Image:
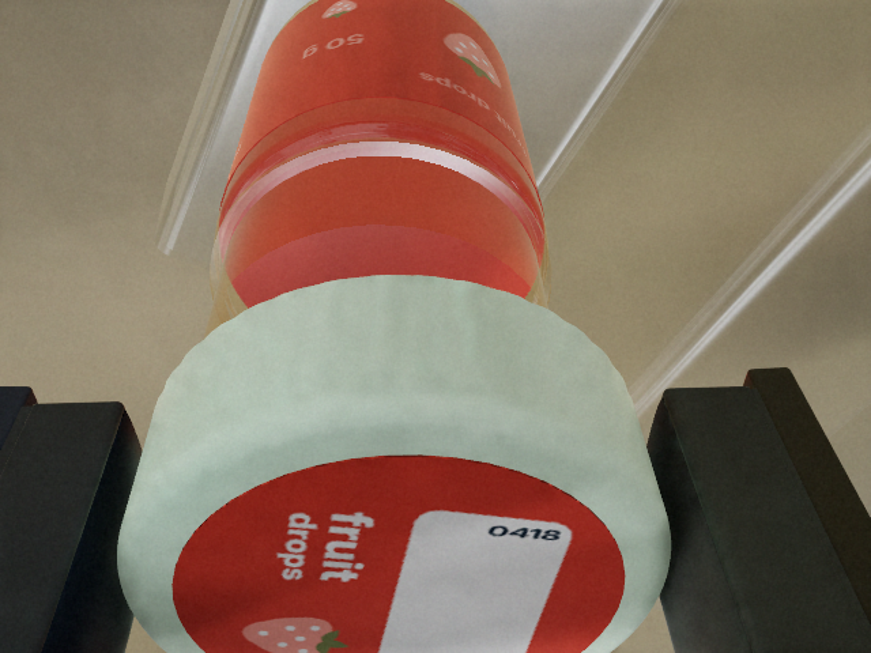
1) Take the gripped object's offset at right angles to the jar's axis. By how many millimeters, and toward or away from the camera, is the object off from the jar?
3 mm toward the camera.
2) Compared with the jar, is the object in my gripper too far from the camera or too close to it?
It's too close to the camera.
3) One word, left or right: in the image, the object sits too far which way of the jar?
right
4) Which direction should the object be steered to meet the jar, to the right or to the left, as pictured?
It should be steered to the left.
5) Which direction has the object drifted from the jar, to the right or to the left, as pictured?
It has drifted to the right.
